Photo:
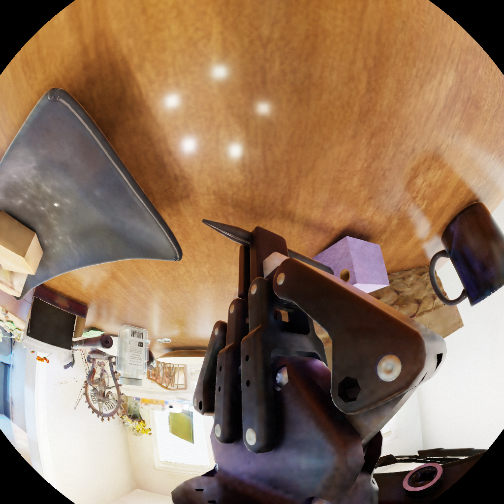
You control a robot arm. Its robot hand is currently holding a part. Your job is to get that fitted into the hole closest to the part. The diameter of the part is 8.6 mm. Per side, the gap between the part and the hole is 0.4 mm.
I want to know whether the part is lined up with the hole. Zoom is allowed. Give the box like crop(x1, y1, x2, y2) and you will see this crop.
crop(280, 200, 380, 300)
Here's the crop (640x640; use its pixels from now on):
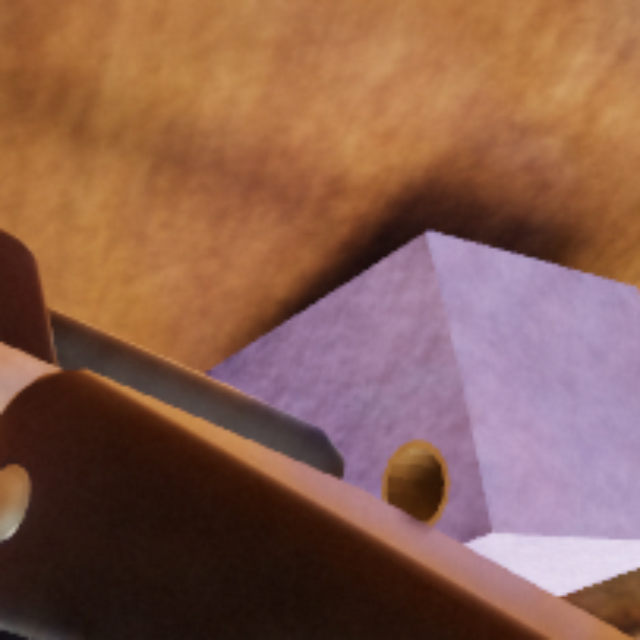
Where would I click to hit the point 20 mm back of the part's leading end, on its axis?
(212, 421)
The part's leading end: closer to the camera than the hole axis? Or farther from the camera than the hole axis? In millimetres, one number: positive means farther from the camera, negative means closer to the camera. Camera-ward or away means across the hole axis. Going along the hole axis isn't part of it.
+6.9
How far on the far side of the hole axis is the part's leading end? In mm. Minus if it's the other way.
+6.9
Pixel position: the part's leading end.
(328, 471)
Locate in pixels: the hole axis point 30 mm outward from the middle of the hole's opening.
(223, 470)
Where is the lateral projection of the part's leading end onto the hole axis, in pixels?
(367, 483)
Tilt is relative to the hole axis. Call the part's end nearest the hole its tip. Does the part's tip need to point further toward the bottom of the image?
No
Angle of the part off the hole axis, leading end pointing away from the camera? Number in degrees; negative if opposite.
+3
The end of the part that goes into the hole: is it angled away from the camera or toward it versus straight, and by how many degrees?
Away from the camera, 3°
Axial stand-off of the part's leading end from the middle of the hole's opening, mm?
8.1 mm
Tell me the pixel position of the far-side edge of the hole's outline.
(386, 484)
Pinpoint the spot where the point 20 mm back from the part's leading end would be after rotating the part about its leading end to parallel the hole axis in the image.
(198, 458)
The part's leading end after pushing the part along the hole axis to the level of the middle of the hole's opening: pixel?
(375, 475)
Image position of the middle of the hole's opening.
(414, 487)
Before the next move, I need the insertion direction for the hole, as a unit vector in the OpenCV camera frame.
[0.92, 0.13, 0.37]
